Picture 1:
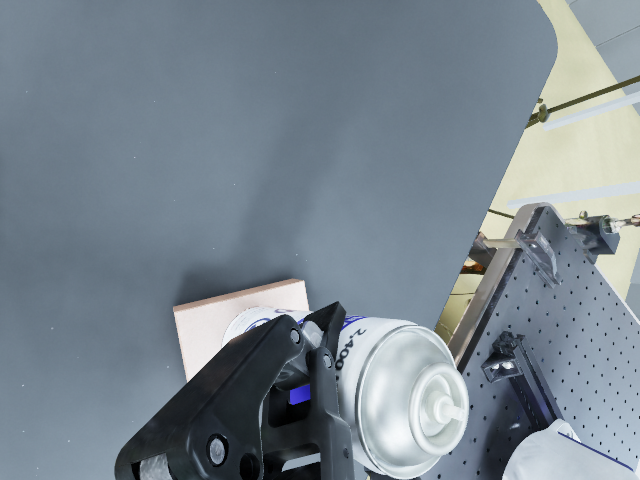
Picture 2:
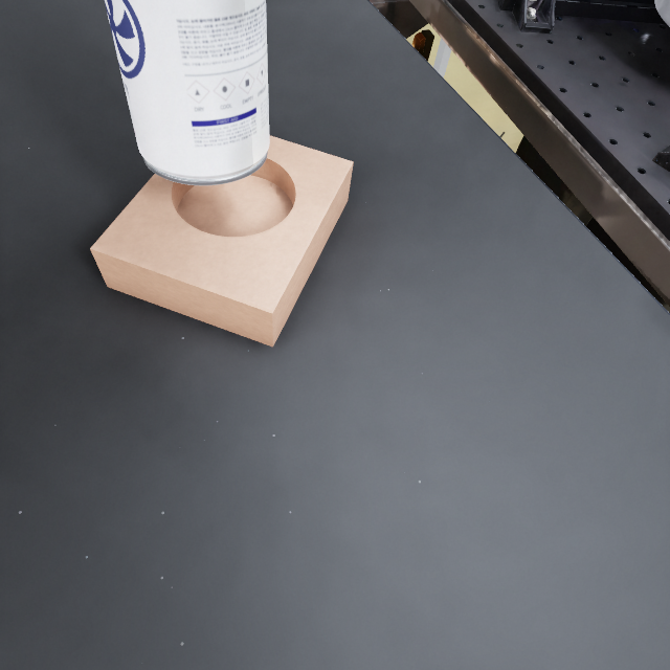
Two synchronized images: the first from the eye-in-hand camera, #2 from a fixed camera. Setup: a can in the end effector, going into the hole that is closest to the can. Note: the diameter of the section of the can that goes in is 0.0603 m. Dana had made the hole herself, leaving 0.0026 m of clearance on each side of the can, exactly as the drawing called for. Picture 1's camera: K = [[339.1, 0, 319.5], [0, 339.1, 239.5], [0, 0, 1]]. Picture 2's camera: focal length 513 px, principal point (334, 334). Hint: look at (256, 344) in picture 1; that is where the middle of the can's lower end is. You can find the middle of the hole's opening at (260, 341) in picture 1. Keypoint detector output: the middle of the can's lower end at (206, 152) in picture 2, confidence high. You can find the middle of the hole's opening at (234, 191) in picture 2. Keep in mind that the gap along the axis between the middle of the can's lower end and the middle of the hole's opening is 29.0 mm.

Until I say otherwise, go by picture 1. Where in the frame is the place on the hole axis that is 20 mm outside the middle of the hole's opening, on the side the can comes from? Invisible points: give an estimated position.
(266, 347)
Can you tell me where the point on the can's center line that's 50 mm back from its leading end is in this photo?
(284, 353)
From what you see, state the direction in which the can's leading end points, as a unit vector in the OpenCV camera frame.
[-0.53, 0.13, 0.84]
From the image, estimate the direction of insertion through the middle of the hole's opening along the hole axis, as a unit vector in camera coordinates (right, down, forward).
[-0.43, 0.03, 0.90]
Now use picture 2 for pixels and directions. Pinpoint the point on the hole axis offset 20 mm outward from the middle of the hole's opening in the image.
(231, 160)
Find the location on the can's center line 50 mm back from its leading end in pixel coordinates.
(192, 38)
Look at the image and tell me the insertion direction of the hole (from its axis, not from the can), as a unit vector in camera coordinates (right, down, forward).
[-0.09, 0.53, 0.84]
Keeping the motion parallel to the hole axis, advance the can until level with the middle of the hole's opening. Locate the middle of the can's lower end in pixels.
(213, 198)
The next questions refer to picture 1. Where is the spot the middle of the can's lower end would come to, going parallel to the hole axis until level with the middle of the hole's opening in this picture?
(248, 336)
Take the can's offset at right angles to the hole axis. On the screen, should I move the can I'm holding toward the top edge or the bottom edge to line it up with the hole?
bottom
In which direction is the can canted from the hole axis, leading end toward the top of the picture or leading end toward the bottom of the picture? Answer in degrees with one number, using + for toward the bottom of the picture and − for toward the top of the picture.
5
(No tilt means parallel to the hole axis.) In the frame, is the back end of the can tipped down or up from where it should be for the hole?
up
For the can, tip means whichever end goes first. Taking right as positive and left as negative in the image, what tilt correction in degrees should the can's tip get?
7°
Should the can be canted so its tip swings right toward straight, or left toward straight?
Right
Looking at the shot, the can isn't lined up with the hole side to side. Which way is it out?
Left
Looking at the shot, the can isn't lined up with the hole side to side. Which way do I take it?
Right
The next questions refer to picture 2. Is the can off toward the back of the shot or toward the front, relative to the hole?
Toward the front
